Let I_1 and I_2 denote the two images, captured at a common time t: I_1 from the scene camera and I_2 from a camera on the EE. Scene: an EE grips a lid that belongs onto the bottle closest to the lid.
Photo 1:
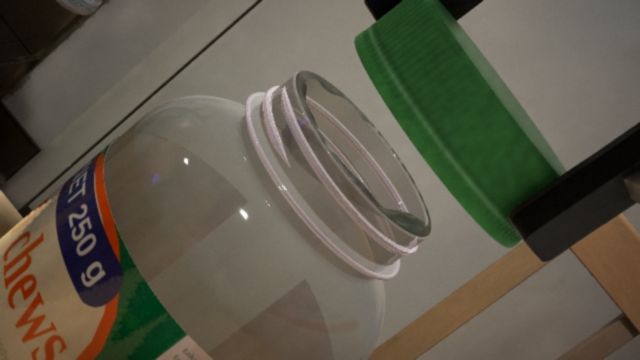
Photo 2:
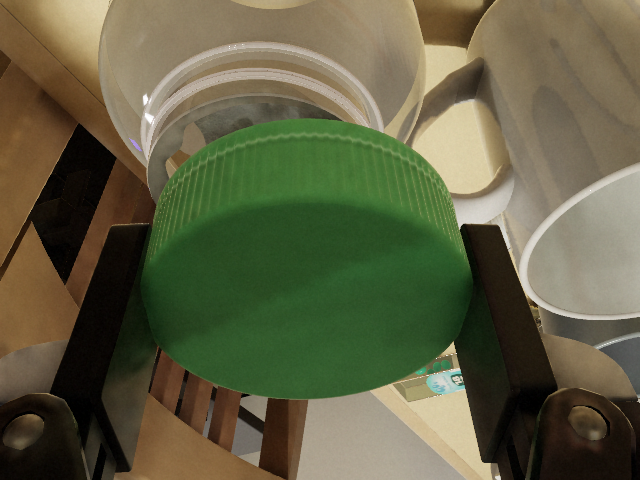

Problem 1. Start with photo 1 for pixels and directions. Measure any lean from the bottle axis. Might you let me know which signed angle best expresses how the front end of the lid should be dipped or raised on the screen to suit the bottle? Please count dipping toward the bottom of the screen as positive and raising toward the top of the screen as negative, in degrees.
+2°

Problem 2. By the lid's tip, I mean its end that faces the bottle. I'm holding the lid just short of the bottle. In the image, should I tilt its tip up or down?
Down

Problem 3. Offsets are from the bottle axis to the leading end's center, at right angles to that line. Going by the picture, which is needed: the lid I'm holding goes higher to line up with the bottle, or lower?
higher

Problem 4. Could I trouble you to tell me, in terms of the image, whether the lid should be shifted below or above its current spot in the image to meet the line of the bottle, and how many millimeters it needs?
Above, 7.7 mm

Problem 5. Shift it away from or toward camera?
Away

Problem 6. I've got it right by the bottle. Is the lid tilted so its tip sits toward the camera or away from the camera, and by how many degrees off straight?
Tip toward the camera, 4°

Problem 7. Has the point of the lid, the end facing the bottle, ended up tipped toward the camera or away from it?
Toward the camera

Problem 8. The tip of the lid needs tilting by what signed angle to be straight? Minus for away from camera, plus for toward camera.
-4°
